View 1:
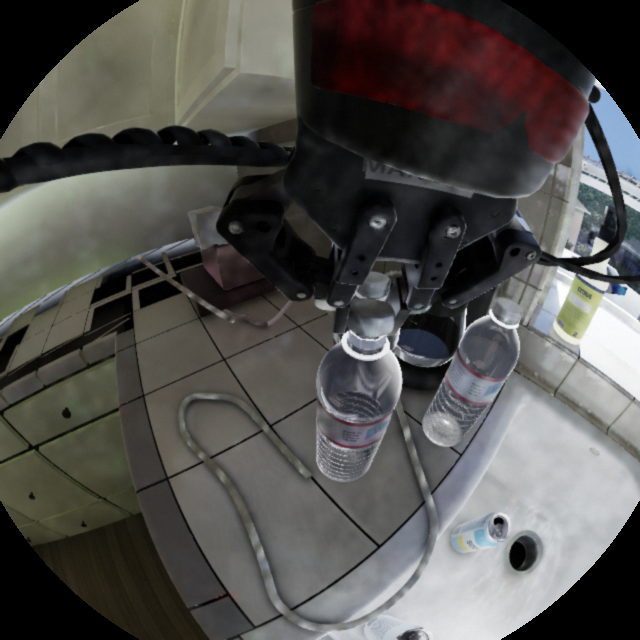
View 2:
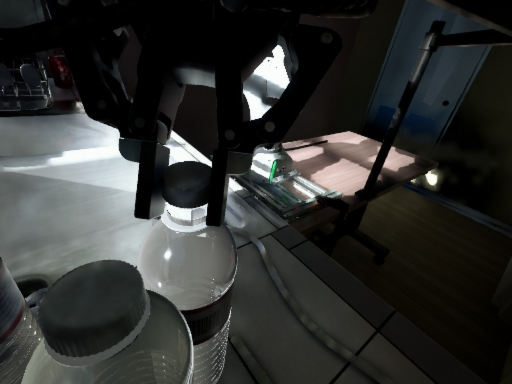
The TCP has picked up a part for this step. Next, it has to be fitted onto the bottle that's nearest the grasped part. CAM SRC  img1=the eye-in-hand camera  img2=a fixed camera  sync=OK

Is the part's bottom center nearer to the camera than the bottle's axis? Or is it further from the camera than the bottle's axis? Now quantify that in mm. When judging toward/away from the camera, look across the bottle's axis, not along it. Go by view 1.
1 mm nearer
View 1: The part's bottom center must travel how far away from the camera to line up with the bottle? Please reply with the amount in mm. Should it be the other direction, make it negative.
1
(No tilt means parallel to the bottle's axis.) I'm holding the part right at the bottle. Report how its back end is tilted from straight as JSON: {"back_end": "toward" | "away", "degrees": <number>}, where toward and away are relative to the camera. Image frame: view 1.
{"back_end": "away", "degrees": 7.6}
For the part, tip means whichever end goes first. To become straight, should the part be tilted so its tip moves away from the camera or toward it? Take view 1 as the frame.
It should be tilted so its tip moves away from the camera.
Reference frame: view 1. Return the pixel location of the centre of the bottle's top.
(368, 328)
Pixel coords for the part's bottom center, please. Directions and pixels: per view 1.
(368, 324)
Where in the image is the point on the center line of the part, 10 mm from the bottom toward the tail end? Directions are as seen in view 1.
(370, 309)
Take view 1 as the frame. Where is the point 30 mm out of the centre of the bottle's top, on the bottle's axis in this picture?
(374, 285)
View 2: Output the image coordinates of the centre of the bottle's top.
(189, 197)
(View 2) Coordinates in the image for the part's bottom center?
(189, 190)
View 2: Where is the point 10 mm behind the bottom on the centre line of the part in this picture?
(188, 176)
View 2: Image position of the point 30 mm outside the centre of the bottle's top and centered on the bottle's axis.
(189, 147)
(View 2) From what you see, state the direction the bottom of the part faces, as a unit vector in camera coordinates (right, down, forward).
[-0.11, 0.78, 0.62]
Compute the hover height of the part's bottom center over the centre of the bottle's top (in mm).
4
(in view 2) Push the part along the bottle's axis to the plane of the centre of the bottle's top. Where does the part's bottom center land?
(190, 196)
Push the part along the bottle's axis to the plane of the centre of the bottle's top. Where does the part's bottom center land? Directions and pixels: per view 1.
(368, 329)
